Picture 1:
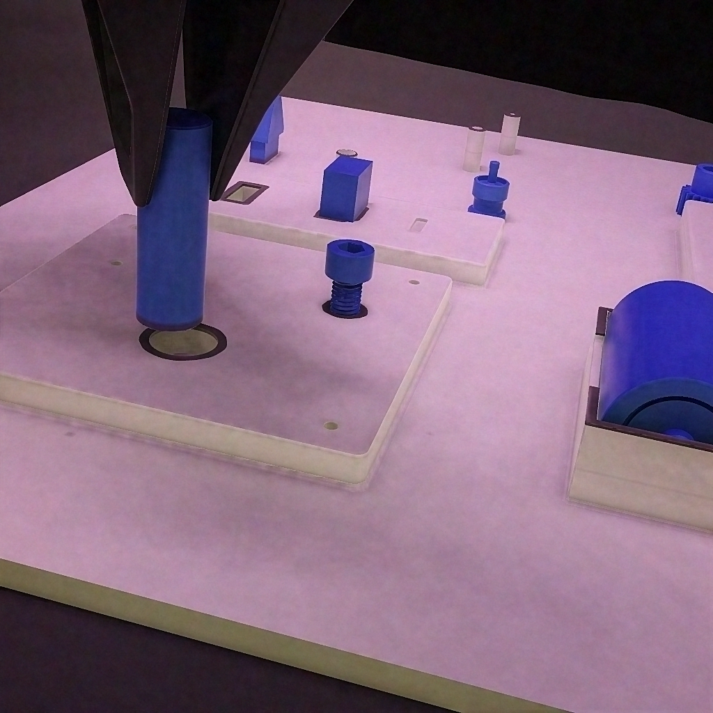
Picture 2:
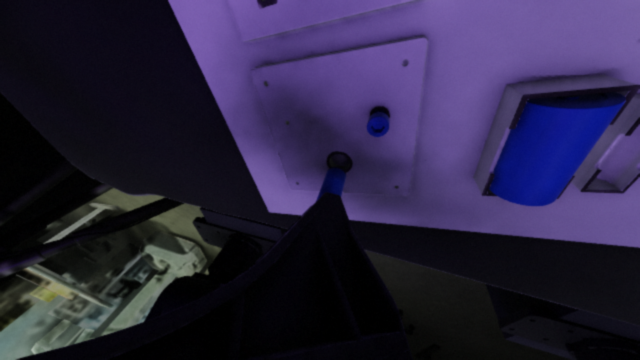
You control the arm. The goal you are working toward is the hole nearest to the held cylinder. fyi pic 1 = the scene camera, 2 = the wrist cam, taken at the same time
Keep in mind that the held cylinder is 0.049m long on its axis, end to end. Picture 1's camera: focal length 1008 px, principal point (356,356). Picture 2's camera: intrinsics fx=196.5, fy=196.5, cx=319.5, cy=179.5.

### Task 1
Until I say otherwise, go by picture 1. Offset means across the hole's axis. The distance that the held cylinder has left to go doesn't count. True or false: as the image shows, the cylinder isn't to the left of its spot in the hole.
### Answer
False
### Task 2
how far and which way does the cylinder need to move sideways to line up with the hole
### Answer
3.5 mm right
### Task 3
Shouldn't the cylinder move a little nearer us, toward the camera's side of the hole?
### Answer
No
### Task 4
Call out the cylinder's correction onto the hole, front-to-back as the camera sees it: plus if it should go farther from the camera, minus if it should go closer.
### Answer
+4.6 mm
